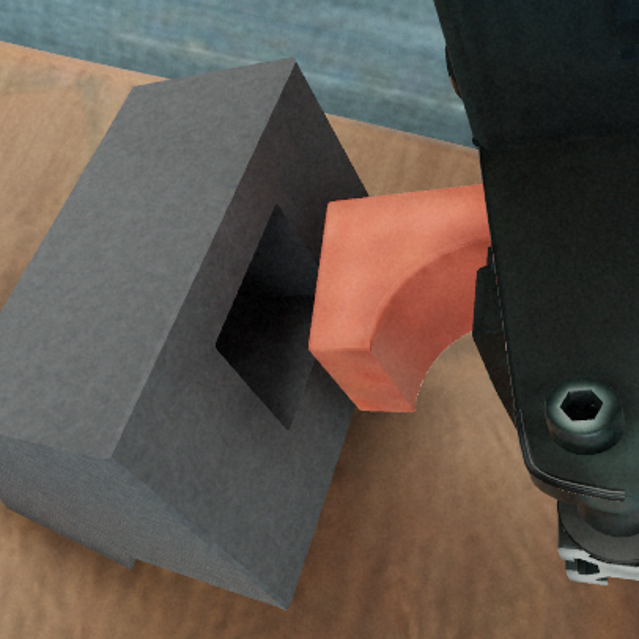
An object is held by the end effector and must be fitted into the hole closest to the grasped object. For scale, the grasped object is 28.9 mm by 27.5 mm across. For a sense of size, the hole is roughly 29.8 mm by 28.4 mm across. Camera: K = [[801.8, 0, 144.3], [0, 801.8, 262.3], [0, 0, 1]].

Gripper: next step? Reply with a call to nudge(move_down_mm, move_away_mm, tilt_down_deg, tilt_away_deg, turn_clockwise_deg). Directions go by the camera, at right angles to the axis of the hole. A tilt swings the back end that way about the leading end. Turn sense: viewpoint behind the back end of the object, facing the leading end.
nudge(2.4, -9.5, 5, -8, 8)
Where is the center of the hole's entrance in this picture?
[282, 318]
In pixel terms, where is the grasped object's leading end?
[343, 308]
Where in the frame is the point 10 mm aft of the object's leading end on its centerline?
[399, 306]
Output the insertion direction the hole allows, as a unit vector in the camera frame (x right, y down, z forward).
[-0.75, -0.01, 0.66]
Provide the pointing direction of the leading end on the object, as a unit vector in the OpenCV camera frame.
[-0.84, 0.07, 0.54]
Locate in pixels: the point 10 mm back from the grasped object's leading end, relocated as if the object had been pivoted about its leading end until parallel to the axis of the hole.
[396, 311]
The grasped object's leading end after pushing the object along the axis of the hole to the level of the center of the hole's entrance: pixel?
[310, 306]
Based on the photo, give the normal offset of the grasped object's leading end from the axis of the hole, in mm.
9.8 mm
